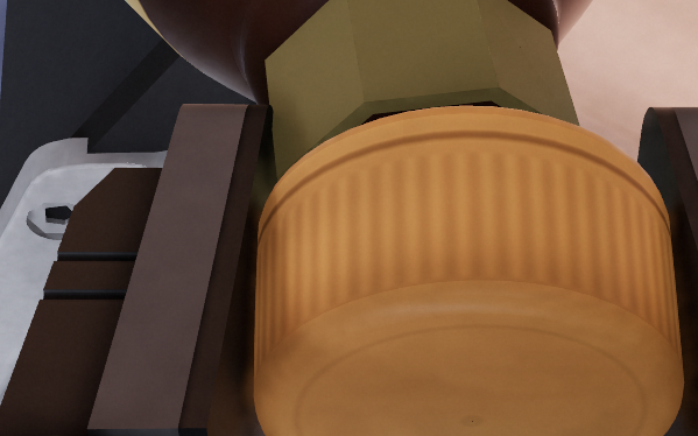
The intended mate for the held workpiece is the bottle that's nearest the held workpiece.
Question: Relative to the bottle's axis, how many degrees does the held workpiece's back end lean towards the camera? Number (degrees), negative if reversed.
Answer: +1
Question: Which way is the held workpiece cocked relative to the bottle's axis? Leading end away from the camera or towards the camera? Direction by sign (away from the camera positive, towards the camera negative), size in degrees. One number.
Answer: +1
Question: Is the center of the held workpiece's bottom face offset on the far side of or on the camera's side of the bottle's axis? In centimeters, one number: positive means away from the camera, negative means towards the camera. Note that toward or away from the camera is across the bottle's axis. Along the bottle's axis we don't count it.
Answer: -0.23
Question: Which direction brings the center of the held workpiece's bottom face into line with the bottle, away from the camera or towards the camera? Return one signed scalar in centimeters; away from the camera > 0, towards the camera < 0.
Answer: +0.23
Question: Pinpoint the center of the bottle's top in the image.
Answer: [435, 199]
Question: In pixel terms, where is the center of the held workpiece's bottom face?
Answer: [465, 236]
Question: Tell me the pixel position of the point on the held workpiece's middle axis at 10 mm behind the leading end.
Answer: [468, 345]
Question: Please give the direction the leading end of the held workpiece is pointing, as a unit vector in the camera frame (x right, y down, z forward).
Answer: [-0.06, -0.79, 0.61]
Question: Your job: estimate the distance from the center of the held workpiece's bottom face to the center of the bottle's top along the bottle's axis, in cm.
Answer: 0.61
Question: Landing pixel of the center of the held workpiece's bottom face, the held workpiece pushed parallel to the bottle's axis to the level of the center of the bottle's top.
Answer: [452, 177]
